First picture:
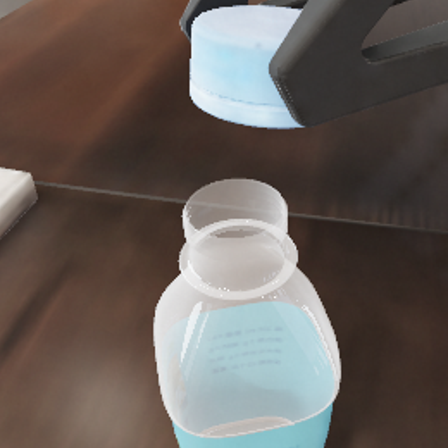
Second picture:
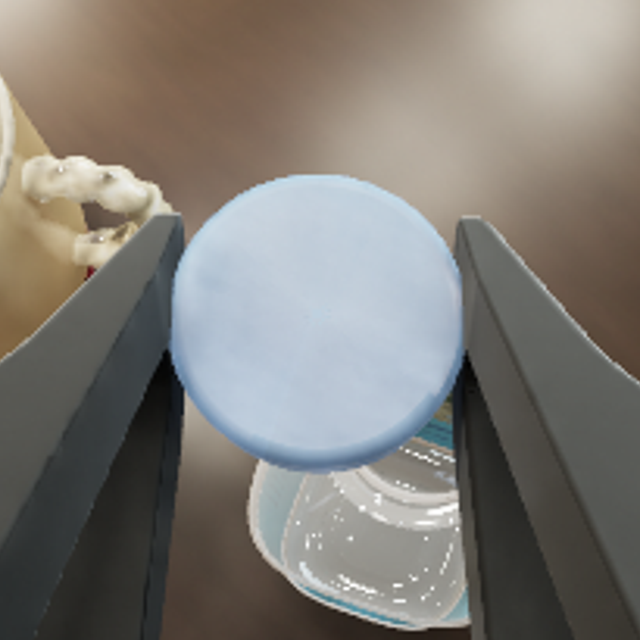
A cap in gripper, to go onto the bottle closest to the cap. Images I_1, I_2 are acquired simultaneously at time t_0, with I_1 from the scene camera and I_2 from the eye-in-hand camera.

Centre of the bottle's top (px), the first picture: [234, 208]
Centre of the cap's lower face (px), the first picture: [266, 97]
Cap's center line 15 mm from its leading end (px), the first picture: [272, 24]
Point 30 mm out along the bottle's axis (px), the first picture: [226, 101]
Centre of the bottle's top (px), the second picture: [430, 408]
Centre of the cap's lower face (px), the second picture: [319, 339]
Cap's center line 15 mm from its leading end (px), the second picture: [317, 315]
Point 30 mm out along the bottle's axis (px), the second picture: [451, 351]
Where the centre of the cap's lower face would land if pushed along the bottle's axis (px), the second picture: [323, 412]
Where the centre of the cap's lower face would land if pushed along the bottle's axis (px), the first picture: [271, 239]
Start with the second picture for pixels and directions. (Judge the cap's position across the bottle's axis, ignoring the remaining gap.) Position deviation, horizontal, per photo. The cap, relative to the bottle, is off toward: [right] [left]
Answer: Left
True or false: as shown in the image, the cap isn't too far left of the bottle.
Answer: False
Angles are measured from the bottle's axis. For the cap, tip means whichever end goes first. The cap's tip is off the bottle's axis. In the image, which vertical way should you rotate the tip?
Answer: Down
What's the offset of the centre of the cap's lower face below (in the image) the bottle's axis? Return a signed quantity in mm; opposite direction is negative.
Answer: 0.8
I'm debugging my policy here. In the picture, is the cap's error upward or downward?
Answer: Downward
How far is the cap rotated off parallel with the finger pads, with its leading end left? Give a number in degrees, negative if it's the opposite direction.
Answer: 0
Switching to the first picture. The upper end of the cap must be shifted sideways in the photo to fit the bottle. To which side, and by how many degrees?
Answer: Left, 7°
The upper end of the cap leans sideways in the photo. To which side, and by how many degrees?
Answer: Right, 7°
